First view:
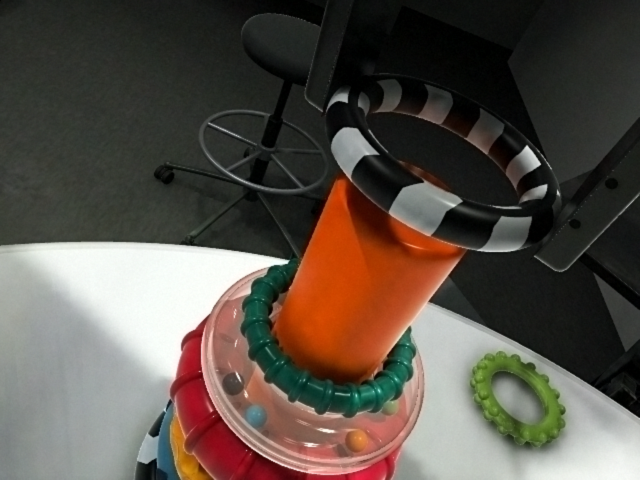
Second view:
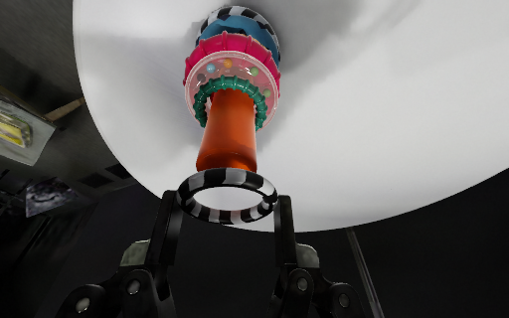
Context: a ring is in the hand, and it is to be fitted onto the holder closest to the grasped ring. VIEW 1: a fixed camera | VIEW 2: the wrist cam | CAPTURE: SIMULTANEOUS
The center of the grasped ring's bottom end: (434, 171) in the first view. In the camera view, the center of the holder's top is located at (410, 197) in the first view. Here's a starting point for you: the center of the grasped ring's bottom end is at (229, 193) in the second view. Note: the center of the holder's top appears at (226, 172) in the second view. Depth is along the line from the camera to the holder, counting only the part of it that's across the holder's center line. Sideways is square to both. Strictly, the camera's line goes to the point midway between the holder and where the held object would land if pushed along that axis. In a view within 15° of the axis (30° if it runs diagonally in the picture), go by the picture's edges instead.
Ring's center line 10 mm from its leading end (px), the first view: (454, 138)
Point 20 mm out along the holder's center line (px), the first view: (445, 137)
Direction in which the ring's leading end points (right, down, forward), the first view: [-0.33, 0.69, 0.64]
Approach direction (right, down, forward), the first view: [-0.33, 0.70, 0.64]
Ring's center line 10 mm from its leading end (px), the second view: (228, 208)
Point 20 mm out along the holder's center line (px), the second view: (223, 199)
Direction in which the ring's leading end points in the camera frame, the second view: [-0.02, -0.76, 0.64]
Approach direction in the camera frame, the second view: [-0.02, -0.76, 0.65]
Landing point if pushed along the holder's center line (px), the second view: (231, 176)
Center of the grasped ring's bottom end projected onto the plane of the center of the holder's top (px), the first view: (411, 210)
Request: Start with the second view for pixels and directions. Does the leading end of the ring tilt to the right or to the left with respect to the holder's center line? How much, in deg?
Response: 0 degrees
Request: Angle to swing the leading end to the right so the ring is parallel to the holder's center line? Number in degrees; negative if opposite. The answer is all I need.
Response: 0
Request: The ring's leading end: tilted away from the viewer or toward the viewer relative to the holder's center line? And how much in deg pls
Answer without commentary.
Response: 0 degrees
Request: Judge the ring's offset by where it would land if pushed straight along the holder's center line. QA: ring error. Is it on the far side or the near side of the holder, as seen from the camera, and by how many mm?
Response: Far side, 4 mm
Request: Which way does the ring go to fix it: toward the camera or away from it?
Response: Toward the camera, 4 mm.
